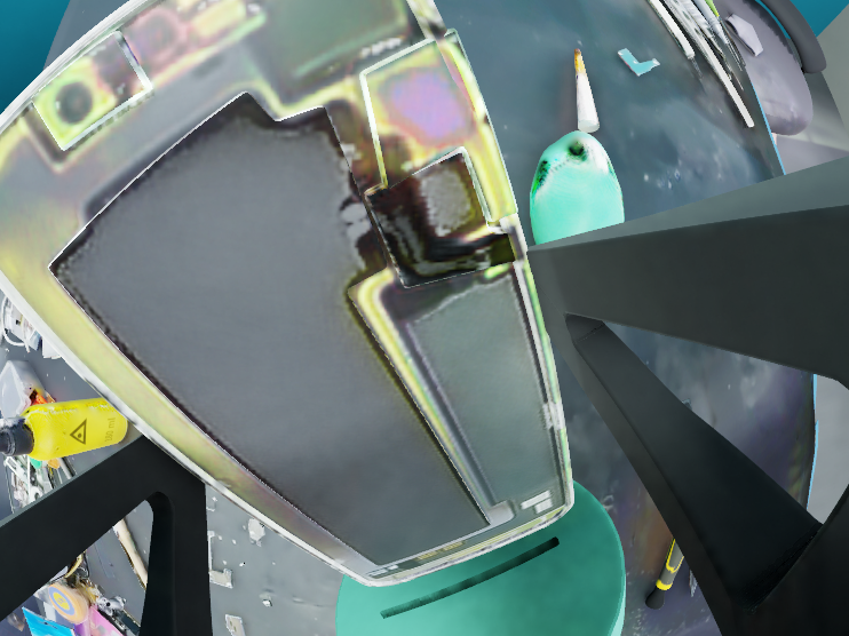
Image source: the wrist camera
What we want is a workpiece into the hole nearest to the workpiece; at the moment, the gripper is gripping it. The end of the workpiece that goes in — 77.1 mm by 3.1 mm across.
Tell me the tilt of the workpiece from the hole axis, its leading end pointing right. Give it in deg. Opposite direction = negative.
-3
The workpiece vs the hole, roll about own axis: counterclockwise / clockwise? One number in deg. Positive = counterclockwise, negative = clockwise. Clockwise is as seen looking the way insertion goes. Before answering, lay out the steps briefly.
Across its leading end, its midline runs from (391, 583) to (553, 520)
Matched to the hole, that would run from (392, 586) to (551, 517)
So it's rolled about 2° clockwise
=> -2
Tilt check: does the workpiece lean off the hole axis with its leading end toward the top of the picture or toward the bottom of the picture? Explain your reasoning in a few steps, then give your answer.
Leading end at (471, 555)
50 mm back along its center line: (429, 501)
If it were straight, that would be at (415, 481)
The difference has a component of 22.7 px toward the bottom of the picture
At about 2.93 px/mm, that's 22.7 / 2.93 = 7.7 mm
Its tail end leans asin(7.7 / 50) = 9° that way, so its leading end points toward the top of the picture
=> up
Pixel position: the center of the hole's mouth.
(468, 583)
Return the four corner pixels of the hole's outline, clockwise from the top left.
(379, 611), (555, 536), (560, 544), (381, 619)
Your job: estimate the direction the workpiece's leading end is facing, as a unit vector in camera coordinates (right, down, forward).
[0.43, 0.73, 0.54]
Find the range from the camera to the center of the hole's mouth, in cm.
18.0 cm
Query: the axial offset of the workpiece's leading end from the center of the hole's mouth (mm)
24.8
